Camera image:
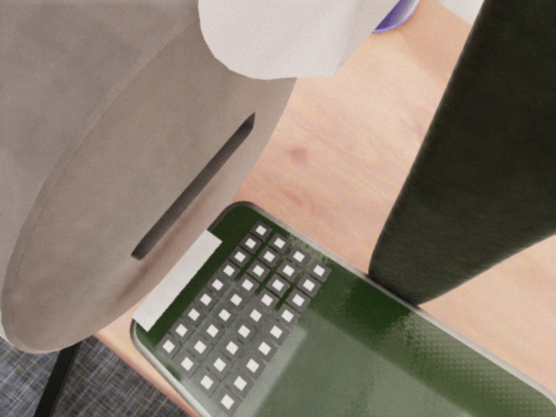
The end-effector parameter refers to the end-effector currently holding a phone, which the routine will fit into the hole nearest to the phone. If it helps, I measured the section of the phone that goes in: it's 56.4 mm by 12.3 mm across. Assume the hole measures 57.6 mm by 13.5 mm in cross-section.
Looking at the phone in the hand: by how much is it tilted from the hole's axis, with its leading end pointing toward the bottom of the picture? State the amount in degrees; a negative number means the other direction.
1

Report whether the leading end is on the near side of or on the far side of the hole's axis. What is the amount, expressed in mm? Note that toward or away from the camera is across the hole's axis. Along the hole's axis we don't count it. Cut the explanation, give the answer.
Far side, 9.7 mm

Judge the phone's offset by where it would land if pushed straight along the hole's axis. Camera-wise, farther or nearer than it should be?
Farther

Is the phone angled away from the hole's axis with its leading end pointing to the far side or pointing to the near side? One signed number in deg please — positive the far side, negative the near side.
15

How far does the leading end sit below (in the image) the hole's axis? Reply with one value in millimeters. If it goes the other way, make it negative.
22.3

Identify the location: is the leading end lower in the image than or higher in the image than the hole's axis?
Lower

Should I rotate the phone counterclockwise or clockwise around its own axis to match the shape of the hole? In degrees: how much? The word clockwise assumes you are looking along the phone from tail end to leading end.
Clockwise, 1°
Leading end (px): [185, 261]
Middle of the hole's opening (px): [199, 183]
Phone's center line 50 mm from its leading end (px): [314, 360]
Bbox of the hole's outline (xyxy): [130, 114, 254, 259]
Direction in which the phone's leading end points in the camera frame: [-0.81, -0.50, 0.31]
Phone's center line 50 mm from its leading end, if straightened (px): [311, 354]
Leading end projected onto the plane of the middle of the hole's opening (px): [162, 244]
